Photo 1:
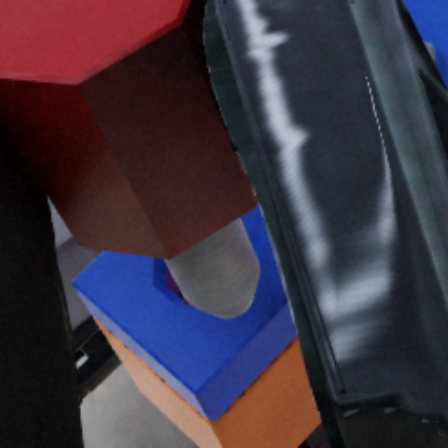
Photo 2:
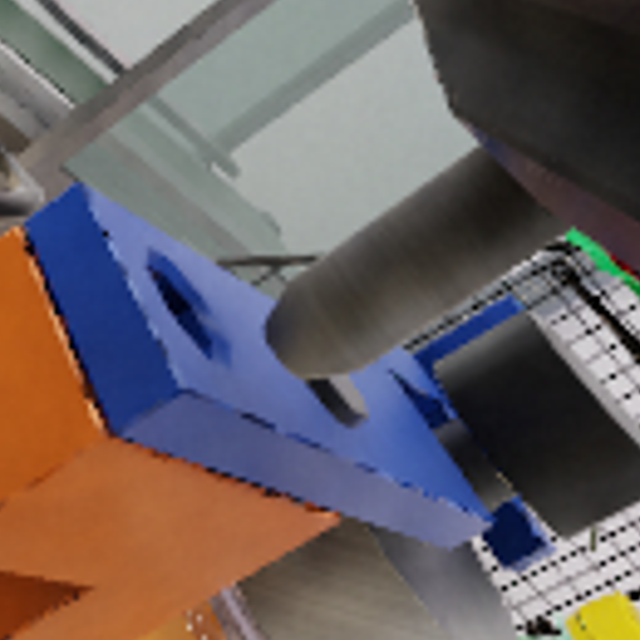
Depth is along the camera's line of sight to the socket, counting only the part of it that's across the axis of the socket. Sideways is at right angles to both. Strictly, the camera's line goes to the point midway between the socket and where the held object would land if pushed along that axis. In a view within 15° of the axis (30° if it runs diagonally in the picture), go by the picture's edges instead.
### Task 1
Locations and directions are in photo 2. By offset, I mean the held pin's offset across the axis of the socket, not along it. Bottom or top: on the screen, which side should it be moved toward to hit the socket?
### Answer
top
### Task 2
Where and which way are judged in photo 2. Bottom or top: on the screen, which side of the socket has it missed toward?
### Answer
bottom
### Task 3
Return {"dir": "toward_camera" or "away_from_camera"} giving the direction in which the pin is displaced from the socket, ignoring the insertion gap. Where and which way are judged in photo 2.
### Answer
{"dir": "toward_camera"}
